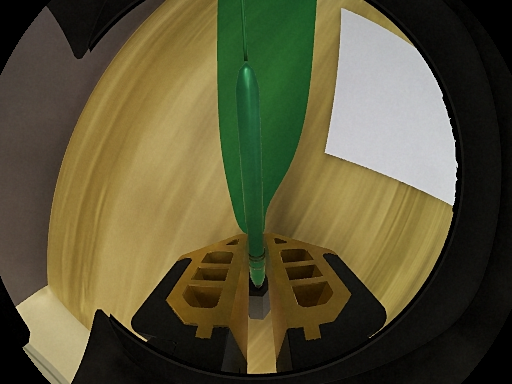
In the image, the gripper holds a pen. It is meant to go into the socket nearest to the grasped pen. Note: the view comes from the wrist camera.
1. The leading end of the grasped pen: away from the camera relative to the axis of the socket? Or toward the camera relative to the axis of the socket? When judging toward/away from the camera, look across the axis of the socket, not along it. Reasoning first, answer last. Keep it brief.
Leading end at [258, 287], socket at [255, 284]
Gap along the axis ≈ 1.3 mm
Pushed straight in, it lands at [258, 288]
Its miss has a component of 4.2 px toward the camera
Scale that way ≈ 1.24 px/mm
Offset = 4.2 / 1.24 = 3.4 mm
Final answer: toward
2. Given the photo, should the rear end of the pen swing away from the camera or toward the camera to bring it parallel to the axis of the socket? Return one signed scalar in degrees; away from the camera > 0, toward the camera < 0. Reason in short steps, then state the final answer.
If it were straight, the pen would be seen about 28° from end-on
It's seen about 28° from end-on
Its rear end leans 28 - 28 = 0°
Final answer: 0
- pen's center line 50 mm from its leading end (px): [255, 239]
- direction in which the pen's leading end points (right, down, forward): [0.04, 0.83, 0.56]
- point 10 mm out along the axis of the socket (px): [255, 276]
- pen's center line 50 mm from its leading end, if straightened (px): [255, 238]
